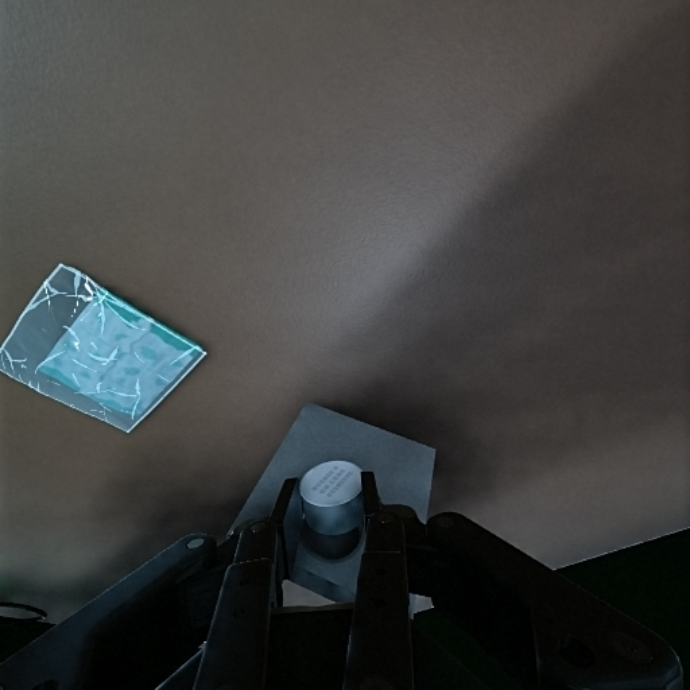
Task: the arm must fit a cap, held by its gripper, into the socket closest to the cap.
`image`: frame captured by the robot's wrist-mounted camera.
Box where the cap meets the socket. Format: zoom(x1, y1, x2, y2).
zoom(240, 450, 400, 610)
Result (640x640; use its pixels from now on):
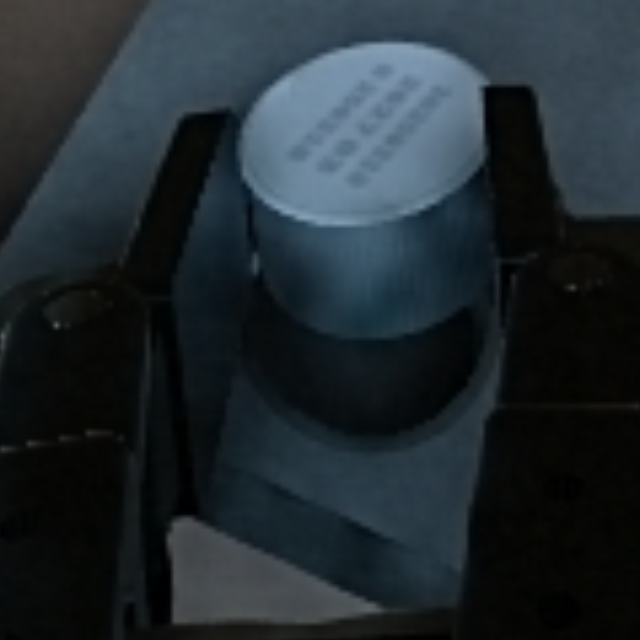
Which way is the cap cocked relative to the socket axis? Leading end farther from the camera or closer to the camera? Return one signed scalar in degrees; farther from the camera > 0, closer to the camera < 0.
-17
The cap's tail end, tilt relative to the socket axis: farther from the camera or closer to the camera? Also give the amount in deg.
Farther, 17°
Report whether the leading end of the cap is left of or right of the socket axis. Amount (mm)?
Left, 0.2 mm
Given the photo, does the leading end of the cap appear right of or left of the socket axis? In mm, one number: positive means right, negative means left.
-0.2
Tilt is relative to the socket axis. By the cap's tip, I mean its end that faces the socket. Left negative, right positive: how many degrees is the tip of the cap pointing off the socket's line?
20°
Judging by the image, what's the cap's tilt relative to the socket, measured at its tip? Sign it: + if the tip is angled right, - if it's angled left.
20°
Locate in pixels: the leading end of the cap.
(385, 232)
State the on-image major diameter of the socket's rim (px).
258 px
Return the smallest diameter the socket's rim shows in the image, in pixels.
241 px
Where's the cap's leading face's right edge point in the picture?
(510, 238)
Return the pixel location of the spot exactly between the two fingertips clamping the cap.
(378, 182)
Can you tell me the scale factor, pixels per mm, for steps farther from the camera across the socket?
8.2
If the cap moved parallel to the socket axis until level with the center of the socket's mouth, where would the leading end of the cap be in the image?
(366, 299)
